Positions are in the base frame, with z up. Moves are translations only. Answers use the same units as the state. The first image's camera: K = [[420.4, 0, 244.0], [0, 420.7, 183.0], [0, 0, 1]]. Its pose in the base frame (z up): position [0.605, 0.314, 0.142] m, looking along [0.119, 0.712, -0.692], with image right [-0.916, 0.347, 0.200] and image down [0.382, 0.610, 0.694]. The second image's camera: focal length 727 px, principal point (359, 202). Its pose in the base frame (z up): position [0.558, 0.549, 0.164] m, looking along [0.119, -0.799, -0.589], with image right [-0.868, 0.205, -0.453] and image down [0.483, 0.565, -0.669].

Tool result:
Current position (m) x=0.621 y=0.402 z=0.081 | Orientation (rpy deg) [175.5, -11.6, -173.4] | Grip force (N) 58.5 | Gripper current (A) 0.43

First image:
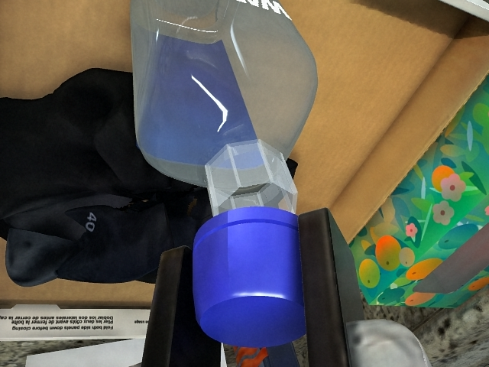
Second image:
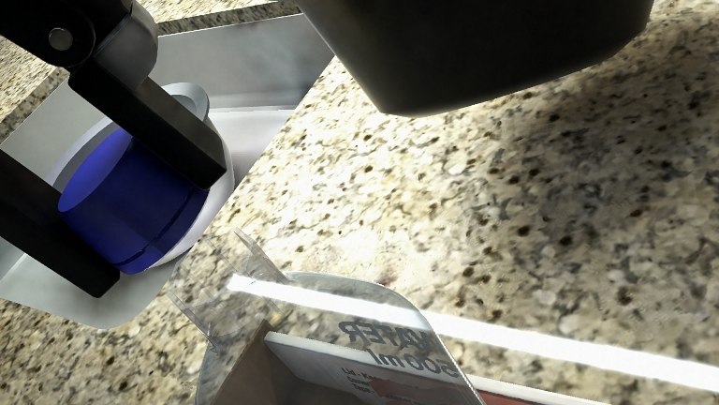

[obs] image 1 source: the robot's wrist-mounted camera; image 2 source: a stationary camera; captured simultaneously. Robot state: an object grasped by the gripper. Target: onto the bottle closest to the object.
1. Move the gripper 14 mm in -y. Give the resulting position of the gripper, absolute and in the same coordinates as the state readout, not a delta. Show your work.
Now at x=0.621 y=0.402 z=0.081
Move by x=0.000 y=-0.014 z=0.000
x: 0.621 + 0.000 = 0.621
y: 0.402 - 0.014 = 0.388
z: 0.081 + 0.000 = 0.081
=> x=0.621 y=0.388 z=0.081
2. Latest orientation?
[175.5, -11.6, -173.4]
